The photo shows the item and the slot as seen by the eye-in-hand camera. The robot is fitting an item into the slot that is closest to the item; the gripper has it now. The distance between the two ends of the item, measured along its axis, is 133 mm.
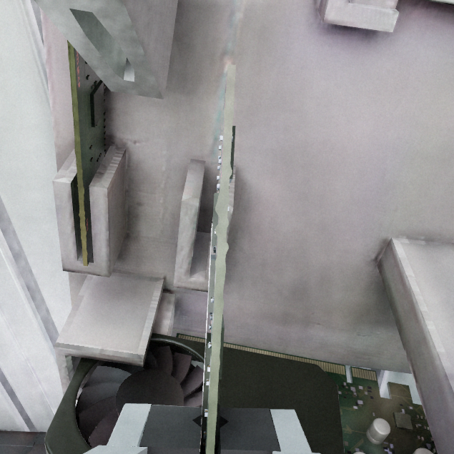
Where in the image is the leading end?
[228, 91]

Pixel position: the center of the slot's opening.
[111, 53]

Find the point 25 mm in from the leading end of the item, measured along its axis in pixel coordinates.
[220, 226]

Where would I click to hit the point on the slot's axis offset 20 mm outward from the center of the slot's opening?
[95, 175]

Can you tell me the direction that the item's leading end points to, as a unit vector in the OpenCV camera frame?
[0.06, -1.00, -0.03]

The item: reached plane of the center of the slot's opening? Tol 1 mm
yes

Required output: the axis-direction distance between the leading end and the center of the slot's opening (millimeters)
0.9

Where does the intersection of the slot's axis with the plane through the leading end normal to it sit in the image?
[111, 59]

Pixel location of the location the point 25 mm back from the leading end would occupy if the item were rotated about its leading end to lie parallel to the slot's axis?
[208, 225]

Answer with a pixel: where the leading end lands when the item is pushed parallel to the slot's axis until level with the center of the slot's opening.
[228, 86]

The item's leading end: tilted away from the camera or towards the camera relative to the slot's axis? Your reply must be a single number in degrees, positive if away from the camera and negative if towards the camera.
2

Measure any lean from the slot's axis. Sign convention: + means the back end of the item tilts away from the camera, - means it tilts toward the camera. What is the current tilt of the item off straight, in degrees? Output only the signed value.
-2

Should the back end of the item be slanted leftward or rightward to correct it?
It should be slanted leftward.

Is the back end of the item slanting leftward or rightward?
It slants rightward.

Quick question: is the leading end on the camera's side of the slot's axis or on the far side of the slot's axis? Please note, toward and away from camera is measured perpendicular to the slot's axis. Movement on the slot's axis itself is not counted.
far side

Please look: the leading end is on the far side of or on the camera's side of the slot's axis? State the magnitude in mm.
6.4 mm to the far side
